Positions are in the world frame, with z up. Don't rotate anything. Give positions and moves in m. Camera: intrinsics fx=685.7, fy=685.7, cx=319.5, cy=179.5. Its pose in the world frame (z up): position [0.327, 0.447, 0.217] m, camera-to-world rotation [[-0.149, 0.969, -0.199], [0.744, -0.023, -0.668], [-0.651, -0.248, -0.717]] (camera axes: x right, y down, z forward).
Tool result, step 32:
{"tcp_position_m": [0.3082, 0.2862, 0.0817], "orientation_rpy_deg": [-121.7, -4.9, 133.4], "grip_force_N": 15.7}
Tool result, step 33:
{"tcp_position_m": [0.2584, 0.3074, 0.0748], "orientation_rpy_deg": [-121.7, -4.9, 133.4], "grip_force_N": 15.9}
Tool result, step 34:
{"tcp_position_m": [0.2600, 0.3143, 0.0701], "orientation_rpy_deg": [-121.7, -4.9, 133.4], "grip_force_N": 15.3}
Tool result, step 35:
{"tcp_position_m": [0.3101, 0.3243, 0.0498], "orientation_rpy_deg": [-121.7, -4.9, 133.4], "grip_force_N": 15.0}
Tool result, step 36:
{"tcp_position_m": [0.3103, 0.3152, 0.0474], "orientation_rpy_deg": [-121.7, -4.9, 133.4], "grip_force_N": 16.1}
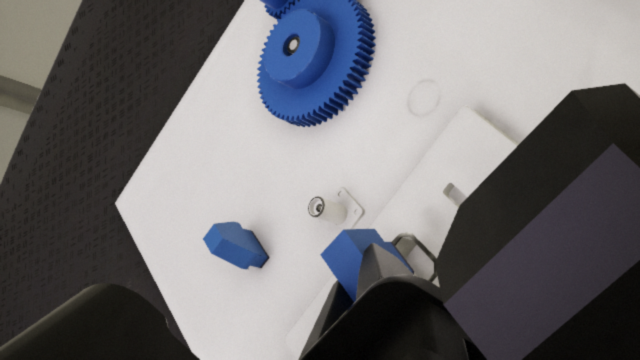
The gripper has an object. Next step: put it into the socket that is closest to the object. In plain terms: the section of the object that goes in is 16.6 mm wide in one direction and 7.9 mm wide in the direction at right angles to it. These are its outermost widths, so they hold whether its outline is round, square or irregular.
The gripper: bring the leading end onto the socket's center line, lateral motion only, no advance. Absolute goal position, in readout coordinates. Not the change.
[0.3072, 0.3105, 0.0474]
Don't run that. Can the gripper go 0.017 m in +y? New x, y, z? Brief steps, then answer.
Now at [0.3103, 0.3152, 0.0474]
Move by [0.0000, 0.0170, 0.0000]
x: 0.3103 + 0.0000 = 0.3103
y: 0.3152 + 0.0170 = 0.3322
z: 0.0474 + 0.0000 = 0.0474
Answer: [0.3103, 0.3322, 0.0474]
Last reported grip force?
16.1 N
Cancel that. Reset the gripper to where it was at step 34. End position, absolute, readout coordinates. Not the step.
[0.2600, 0.3143, 0.0701]
